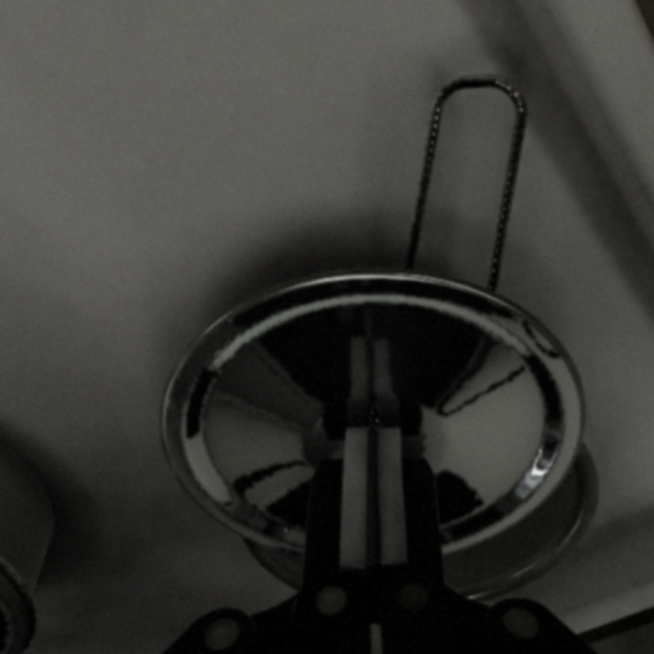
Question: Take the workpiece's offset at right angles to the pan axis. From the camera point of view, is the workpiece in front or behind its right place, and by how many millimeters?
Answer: In front, 35.2 mm
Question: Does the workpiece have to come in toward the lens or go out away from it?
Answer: out
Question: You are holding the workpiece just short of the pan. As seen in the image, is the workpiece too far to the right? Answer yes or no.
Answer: No
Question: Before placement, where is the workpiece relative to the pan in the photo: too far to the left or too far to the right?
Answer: It's too far to the left.
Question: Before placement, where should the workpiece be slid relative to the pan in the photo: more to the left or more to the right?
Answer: It should be slid more to the right.
